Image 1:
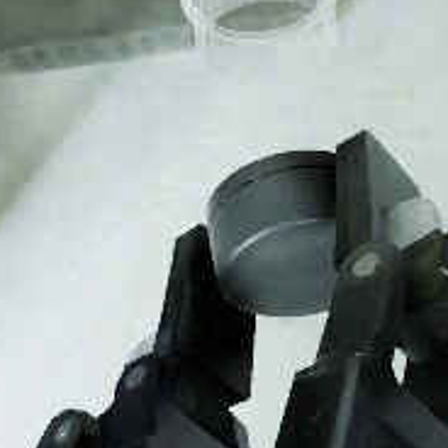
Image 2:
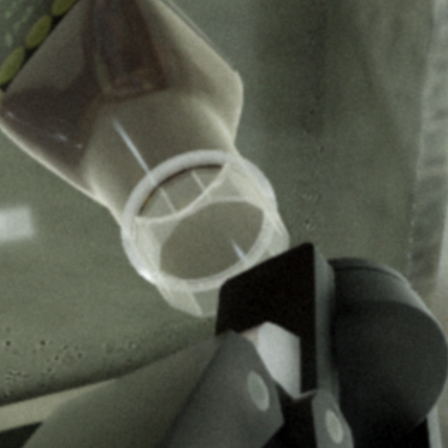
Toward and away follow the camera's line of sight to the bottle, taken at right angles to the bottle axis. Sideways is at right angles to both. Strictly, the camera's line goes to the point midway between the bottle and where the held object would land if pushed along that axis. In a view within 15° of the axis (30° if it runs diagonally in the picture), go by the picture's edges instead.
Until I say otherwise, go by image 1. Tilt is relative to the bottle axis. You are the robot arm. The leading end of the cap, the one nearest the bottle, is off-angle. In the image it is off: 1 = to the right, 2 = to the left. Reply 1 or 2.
2

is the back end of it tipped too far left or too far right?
right

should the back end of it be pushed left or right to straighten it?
left

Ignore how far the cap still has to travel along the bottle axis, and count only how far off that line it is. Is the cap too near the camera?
No

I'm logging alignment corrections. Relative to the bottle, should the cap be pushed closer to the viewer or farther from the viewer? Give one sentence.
It should be pushed closer to the viewer.

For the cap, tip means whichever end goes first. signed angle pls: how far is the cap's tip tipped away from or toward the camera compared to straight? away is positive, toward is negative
+6°

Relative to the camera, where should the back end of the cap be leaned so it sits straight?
Away from the camera
